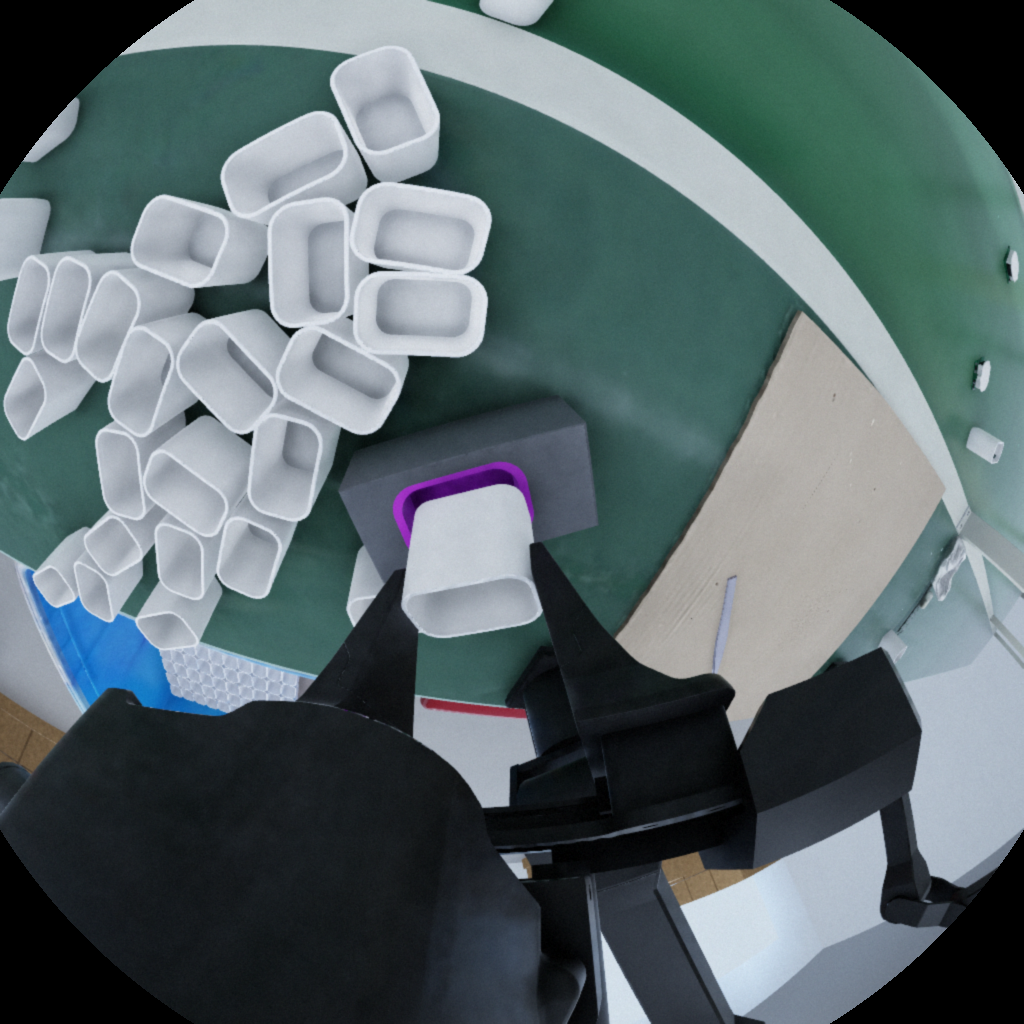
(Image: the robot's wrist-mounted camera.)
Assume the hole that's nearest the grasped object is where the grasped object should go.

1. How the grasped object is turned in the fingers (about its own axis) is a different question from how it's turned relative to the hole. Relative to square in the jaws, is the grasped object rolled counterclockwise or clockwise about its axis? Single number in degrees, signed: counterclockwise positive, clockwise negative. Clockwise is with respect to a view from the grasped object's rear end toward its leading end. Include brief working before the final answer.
Across its leading end, its midline runs from (421, 530) to (527, 506)
Square in the fingers, that would run from (421, 529) to (527, 506)
So it's rolled about 1° counterclockwise
So: +1

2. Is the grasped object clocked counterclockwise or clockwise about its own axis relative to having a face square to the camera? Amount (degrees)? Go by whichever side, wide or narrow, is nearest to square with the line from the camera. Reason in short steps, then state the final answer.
Across its leading end, its midline runs from (421, 530) to (527, 506)
Square to the camera, that would run from (417, 517) to (528, 519)
So it's rolled about 18° counterclockwise
So: counterclockwise, 18 deg

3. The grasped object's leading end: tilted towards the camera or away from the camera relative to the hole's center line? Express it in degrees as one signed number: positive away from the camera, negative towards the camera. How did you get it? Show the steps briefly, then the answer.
Leading end at (472, 518)
30 mm back along its center line: (472, 580)
If it were straight, that would be at (481, 567)
The difference has a component of 12.4 px away from the camera
At about 2.36 px/mm, that's 12.4 / 2.36 = 5.3 mm
Its rear end leans asin(5.3 / 30) = 10° that way, so its leading end points towards the camera
So: -10

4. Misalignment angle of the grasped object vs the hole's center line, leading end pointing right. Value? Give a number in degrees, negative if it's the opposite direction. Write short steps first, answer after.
Leading end at (472, 518)
30 mm back along its center line: (472, 580)
If it were straight, that would be at (481, 567)
The difference has a component of 11.1 px left
At about 3.08 px/mm, that's 11.1 / 3.08 = 3.6 mm
Its rear end leans asin(3.6 / 30) = 7° that way, so its leading end points right
So: +7

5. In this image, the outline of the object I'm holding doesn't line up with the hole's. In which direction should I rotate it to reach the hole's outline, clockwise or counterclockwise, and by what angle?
Clockwise, 3°.

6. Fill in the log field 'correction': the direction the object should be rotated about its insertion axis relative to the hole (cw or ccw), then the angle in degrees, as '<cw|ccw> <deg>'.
cw 3

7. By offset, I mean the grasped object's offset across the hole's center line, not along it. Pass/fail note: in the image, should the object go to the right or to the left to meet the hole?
To the left

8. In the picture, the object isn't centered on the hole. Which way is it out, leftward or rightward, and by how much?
Rightward, 2.9 mm

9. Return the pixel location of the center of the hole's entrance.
(464, 513)

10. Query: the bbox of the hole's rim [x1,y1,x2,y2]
[402, 469, 525, 553]

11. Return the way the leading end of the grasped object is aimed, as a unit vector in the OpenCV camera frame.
[-0.06, -0.67, 0.74]

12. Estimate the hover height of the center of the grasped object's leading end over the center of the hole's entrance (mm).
5.2 mm

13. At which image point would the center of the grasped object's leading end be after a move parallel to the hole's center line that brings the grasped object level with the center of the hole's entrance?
(471, 511)
